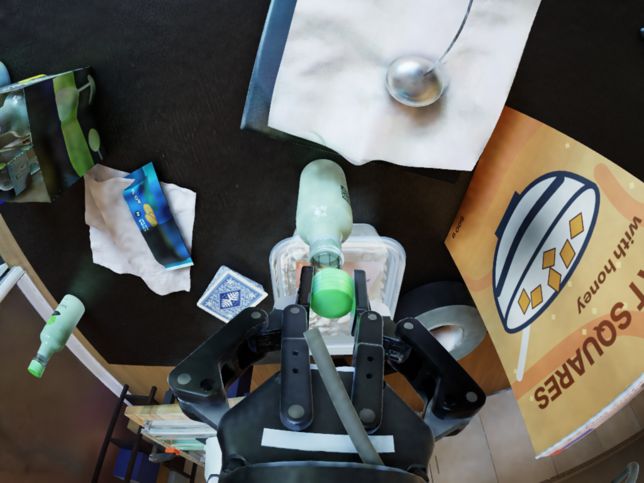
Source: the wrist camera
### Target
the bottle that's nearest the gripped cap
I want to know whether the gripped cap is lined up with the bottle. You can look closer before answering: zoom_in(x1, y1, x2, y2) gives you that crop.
zoom_in(270, 230, 370, 330)
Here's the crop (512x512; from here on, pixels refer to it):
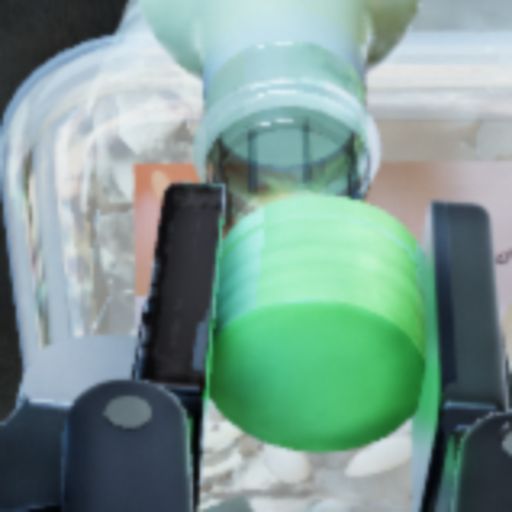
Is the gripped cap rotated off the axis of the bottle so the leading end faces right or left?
Right
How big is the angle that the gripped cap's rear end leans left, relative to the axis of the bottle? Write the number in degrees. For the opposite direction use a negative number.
4
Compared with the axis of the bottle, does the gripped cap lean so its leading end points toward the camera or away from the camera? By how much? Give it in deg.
0°
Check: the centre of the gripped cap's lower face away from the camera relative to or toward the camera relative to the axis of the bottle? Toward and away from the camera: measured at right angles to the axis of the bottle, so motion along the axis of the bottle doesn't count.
Toward
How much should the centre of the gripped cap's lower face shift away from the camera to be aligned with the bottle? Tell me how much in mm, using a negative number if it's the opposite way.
6
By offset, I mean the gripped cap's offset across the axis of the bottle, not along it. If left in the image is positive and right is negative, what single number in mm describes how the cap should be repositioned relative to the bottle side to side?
+4 mm
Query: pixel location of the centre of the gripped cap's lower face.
[321, 275]
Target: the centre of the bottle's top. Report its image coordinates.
[290, 241]
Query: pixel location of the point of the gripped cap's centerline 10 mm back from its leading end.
[317, 333]
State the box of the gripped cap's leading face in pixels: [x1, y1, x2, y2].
[215, 193, 428, 349]
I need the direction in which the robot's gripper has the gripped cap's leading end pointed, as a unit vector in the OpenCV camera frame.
[0.06, -0.58, 0.81]
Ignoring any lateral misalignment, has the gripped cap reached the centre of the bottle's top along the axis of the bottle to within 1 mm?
No
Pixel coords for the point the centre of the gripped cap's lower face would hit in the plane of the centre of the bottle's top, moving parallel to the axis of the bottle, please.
[317, 201]
